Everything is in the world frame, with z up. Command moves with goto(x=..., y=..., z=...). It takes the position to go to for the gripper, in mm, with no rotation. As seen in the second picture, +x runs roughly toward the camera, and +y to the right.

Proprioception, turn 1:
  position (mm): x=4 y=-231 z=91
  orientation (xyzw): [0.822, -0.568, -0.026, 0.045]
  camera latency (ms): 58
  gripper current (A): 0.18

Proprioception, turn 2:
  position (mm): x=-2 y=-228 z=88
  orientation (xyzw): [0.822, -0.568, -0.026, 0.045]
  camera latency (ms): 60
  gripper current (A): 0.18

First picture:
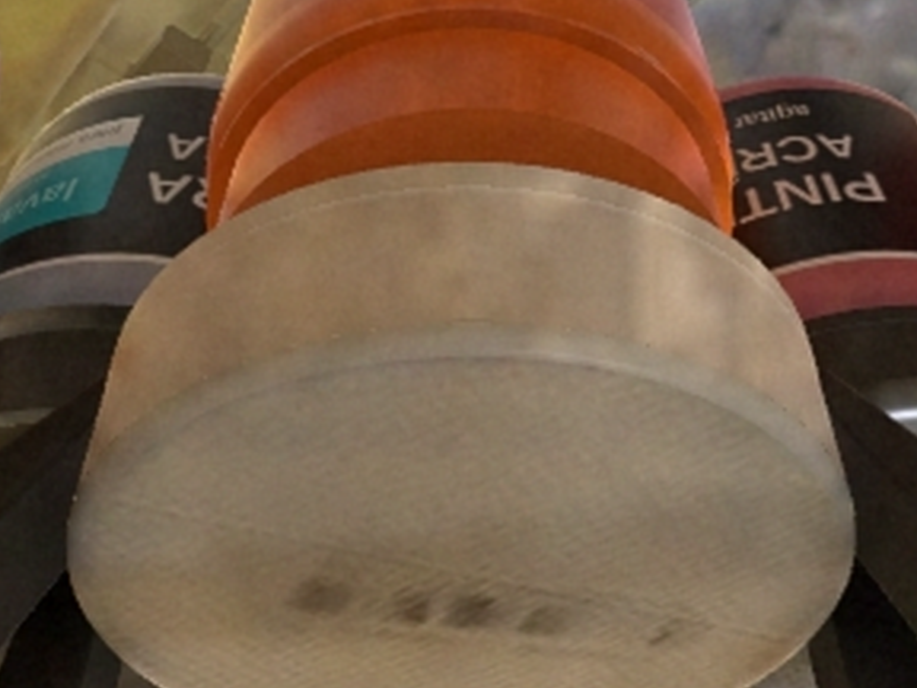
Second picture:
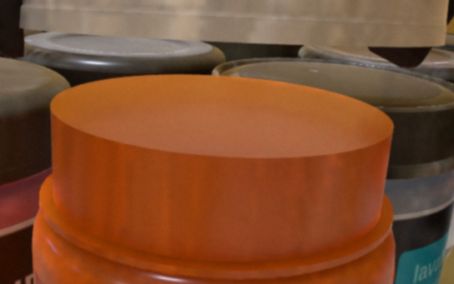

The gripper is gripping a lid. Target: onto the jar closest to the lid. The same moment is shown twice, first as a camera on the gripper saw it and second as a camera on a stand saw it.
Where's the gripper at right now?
x=-2 y=-228 z=88
